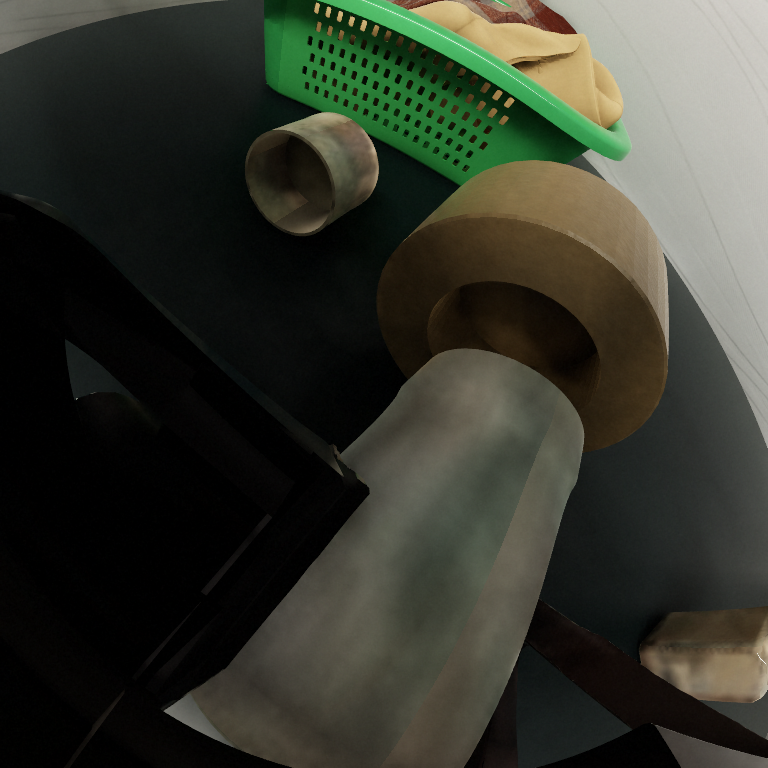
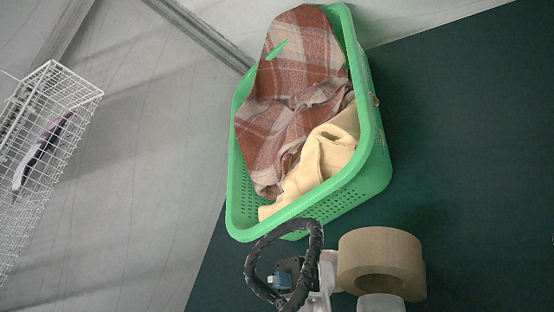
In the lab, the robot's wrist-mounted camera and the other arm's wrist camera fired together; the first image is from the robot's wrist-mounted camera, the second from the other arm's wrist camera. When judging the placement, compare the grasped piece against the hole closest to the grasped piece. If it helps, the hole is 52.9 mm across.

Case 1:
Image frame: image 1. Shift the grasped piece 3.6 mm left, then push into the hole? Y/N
No. Tilt the grasped piece's rear end 3 degrees right and 4 degrees to the near side, pivoting on its leading end. Then make that move, and push it straight in.
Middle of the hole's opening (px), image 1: [509, 360]
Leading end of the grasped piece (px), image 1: [499, 415]
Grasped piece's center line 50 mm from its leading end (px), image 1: [394, 589]
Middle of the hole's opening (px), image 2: [379, 283]
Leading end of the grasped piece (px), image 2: [380, 300]
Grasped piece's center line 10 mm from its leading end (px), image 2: [380, 310]
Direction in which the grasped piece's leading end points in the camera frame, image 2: [0.07, -0.85, 0.52]
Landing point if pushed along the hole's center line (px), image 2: [380, 282]
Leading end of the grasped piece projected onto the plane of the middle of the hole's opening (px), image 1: [521, 365]

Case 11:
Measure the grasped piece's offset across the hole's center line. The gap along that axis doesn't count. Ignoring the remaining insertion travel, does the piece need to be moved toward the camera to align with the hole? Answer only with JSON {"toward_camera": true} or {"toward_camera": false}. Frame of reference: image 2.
{"toward_camera": false}

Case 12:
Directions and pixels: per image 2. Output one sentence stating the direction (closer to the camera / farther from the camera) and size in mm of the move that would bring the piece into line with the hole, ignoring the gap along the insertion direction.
Move it 3.2 mm farther from the camera.
